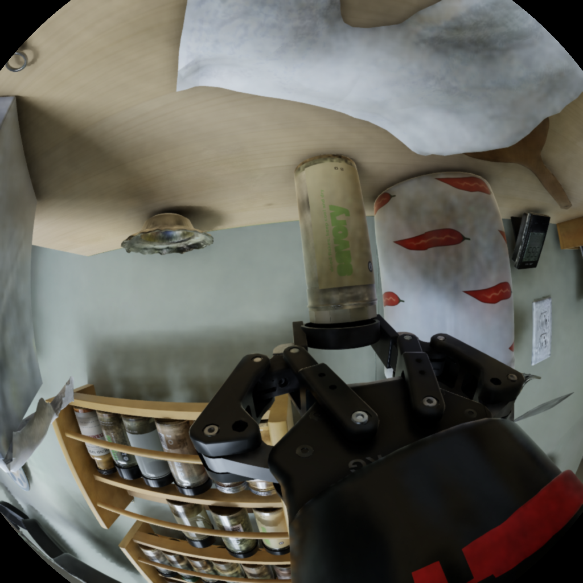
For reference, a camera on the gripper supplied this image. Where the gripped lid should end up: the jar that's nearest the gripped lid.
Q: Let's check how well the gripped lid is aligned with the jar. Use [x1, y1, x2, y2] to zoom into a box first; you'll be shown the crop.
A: [270, 240, 400, 370]
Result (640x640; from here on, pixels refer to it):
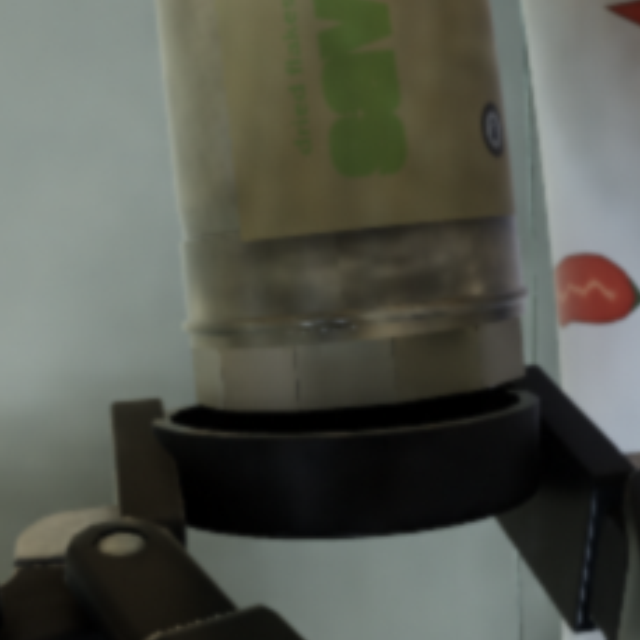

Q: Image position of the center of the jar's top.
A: (362, 385)

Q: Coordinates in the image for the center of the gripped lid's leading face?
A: (344, 406)

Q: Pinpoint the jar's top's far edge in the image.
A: (360, 370)

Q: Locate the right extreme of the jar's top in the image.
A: (526, 369)

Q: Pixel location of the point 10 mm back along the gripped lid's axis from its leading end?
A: (348, 483)

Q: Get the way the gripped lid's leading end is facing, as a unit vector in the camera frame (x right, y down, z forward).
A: [-0.06, -1.00, 0.01]

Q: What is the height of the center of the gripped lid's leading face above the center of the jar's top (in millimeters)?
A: 2

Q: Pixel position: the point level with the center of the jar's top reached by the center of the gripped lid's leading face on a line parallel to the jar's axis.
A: (343, 391)

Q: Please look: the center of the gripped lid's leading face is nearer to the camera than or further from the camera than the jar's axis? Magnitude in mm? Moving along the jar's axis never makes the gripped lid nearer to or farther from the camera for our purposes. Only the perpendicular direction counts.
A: Unclear from this view: somewhere between 13 mm nearer and 2 mm further. A closer look or another angle would help.

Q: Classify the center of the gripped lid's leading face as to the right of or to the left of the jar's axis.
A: Left

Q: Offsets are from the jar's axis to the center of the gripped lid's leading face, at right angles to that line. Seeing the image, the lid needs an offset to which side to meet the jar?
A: The right

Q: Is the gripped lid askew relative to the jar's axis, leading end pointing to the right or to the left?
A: Right

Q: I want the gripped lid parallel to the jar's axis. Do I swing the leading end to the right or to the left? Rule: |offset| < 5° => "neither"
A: neither
